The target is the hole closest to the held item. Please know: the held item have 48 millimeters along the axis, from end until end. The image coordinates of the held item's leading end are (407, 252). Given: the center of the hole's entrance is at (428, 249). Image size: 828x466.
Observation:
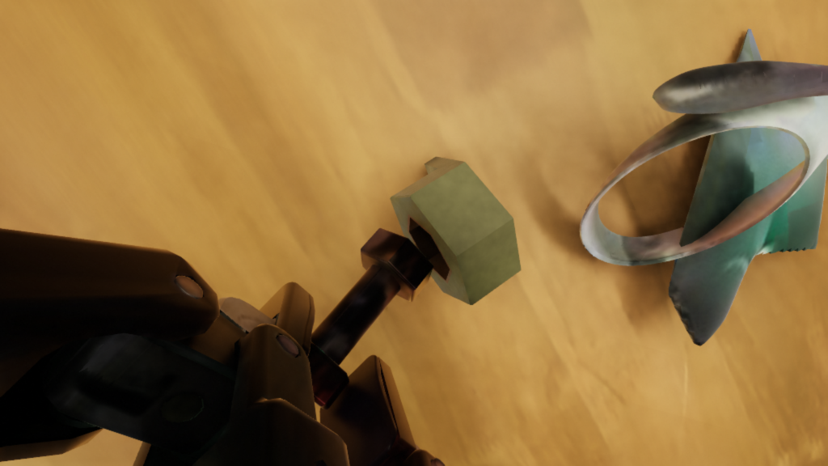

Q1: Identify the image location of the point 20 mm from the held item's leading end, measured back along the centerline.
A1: (364, 302)
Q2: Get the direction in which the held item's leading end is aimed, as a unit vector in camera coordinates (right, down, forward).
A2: [0.60, -0.70, 0.40]
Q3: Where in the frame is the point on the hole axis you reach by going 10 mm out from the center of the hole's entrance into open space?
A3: (402, 266)
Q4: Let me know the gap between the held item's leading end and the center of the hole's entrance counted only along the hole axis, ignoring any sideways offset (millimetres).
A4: 7.0
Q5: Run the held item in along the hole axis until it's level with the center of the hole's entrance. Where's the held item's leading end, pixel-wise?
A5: (425, 239)
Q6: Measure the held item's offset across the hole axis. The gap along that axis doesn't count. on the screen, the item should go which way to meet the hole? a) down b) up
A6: a
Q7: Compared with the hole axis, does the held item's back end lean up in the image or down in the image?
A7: Down
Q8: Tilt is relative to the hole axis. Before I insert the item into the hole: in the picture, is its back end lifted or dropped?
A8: Dropped
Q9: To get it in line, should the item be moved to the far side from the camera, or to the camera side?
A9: To the far side from the camera, 3.9 mm.
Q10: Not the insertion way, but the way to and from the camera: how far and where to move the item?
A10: 3.9 mm farther from the camera
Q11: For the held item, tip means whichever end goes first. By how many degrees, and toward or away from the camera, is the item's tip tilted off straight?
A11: 10 degrees, away from the camera.
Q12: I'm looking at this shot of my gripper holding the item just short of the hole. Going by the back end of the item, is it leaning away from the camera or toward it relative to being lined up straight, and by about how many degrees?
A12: Toward the camera, 10°
